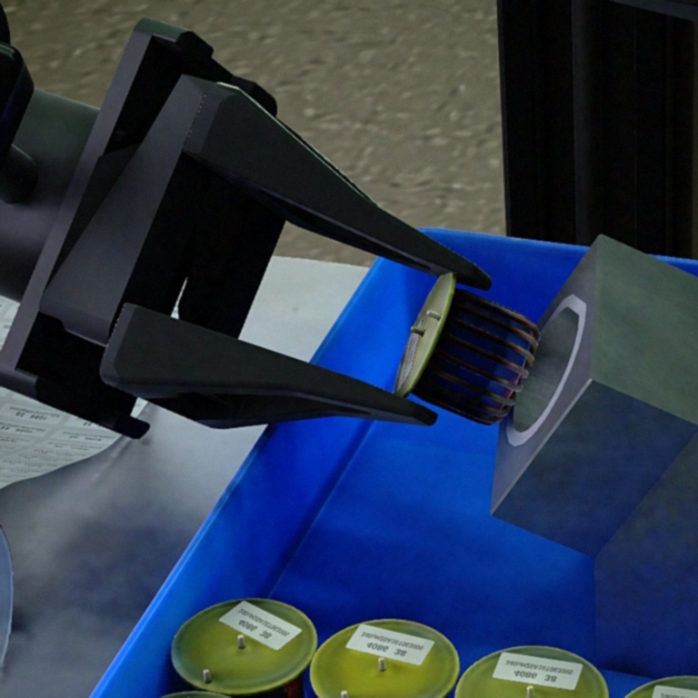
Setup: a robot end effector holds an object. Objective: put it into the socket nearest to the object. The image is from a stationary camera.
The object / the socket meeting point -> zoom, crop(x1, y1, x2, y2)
crop(370, 260, 640, 530)
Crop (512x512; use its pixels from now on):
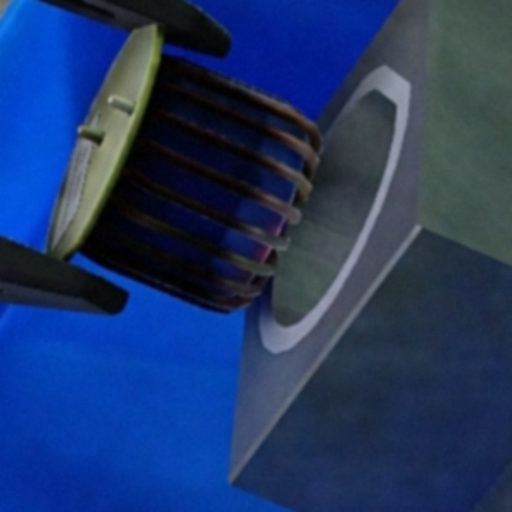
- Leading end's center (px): (282,216)
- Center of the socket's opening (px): (333,204)
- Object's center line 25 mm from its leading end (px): (110,145)
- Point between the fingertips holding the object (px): (166,166)
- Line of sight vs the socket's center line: 74.3°
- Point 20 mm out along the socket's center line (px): (195,144)
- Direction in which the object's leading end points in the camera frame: [0.92, 0.38, 0.14]
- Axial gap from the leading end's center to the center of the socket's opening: 0.21 cm
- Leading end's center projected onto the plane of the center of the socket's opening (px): (296,222)
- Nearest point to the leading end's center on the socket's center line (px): (318,197)

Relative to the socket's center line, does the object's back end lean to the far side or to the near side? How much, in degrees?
Far side, 3.1°

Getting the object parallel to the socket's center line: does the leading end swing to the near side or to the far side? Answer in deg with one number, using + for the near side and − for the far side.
-3.1

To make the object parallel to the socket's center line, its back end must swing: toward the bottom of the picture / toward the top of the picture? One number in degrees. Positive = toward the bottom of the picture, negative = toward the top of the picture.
-0.8

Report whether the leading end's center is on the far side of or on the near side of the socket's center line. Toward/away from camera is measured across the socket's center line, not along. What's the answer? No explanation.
Far side

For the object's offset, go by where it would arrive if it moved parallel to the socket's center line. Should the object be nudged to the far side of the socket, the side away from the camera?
No
